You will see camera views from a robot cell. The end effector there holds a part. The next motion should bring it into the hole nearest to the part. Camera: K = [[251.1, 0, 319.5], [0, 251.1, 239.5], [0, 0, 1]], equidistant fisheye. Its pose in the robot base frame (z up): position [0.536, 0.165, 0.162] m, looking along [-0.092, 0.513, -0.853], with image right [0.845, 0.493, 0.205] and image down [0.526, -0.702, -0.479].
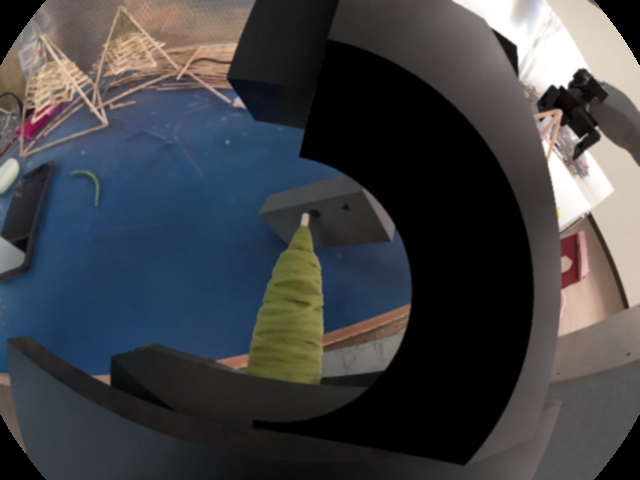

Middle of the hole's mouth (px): [314, 213]
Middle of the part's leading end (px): [305, 214]
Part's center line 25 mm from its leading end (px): [300, 249]
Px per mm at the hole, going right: 1.5
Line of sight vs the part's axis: 54 degrees
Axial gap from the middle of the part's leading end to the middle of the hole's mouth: 5.3 mm
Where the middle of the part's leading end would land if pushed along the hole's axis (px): [308, 208]
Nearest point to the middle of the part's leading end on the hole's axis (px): [312, 219]
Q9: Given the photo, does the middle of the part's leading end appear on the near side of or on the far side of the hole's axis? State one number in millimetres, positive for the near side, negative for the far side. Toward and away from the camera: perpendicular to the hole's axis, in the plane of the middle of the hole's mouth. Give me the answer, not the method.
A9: 2.2
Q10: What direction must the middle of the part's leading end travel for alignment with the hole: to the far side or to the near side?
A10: Far side
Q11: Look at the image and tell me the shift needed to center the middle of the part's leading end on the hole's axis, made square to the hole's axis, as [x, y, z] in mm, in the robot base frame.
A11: [4.5, 1.0, -2.5]
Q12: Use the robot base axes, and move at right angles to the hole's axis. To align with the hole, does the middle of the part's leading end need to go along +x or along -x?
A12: +x
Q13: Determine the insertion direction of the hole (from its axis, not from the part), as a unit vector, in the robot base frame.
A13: [-0.21, 0.98, 0.00]
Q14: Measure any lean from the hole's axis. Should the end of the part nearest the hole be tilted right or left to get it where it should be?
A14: right
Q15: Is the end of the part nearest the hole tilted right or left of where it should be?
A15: left
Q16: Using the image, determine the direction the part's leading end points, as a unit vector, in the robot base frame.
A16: [-0.42, 0.91, -0.01]
